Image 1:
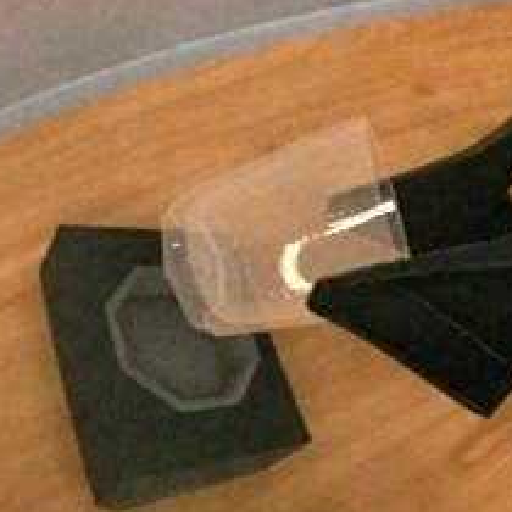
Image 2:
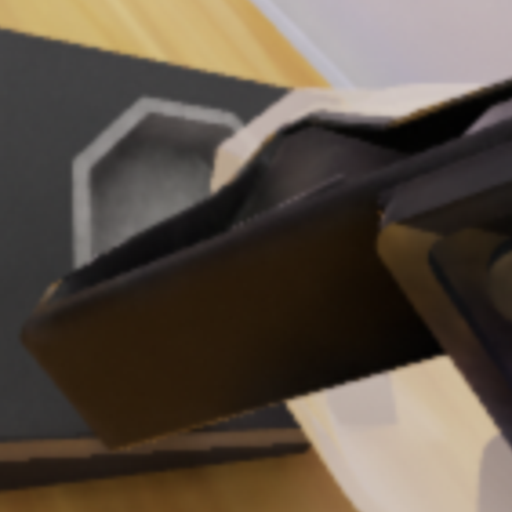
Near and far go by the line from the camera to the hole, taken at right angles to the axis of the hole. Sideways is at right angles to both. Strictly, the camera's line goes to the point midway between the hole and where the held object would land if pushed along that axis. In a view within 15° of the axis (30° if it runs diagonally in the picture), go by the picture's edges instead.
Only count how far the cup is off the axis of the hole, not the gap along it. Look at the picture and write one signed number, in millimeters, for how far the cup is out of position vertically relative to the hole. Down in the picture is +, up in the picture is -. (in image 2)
+9 mm
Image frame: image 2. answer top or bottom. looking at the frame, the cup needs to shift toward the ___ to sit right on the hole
top
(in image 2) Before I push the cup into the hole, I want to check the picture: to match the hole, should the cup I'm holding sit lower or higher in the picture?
higher
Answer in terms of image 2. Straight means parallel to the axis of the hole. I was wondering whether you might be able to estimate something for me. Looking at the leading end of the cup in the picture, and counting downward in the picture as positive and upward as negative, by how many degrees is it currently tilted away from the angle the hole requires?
-21°
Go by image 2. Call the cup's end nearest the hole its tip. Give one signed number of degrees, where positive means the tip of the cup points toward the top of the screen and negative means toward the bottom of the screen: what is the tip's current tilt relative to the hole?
21
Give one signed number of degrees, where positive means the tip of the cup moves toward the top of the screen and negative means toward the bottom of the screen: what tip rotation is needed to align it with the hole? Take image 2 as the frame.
-21
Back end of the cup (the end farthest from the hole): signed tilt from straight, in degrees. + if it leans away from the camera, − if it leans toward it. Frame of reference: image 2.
-28°
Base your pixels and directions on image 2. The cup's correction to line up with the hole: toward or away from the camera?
Toward
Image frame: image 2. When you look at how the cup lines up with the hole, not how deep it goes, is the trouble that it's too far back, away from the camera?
Yes
